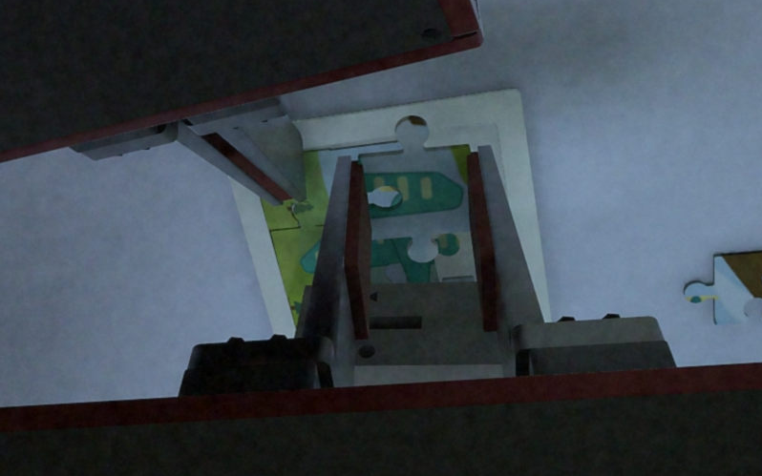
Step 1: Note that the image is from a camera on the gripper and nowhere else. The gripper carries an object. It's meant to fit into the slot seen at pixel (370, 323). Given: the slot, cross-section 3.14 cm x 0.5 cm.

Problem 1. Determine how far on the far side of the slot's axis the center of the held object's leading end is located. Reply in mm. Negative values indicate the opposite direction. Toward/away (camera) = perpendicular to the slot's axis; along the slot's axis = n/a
-3.4
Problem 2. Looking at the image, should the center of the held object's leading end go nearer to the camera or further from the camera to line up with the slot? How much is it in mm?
further, 3.4 mm
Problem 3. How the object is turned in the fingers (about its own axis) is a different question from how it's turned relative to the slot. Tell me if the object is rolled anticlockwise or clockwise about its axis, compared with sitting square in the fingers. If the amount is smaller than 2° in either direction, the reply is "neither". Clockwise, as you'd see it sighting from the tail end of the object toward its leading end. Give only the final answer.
neither
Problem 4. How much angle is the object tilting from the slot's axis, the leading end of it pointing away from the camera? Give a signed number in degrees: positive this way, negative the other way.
1
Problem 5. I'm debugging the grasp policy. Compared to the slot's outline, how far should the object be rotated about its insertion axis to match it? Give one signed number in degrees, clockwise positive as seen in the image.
6°
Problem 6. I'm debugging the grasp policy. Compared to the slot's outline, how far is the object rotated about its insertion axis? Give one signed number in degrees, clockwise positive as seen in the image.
-6°
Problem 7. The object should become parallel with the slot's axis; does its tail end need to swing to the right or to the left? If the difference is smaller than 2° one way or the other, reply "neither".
neither
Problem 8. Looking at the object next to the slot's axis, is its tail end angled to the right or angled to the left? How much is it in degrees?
right, 1°
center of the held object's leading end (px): (423, 260)
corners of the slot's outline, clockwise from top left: (320, 317), (422, 315), (421, 328), (318, 330)
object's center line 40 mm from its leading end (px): (413, 146)
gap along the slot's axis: 26.1 mm
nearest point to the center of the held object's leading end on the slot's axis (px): (358, 261)
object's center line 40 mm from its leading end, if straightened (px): (409, 146)
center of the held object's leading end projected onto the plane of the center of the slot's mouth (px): (431, 322)
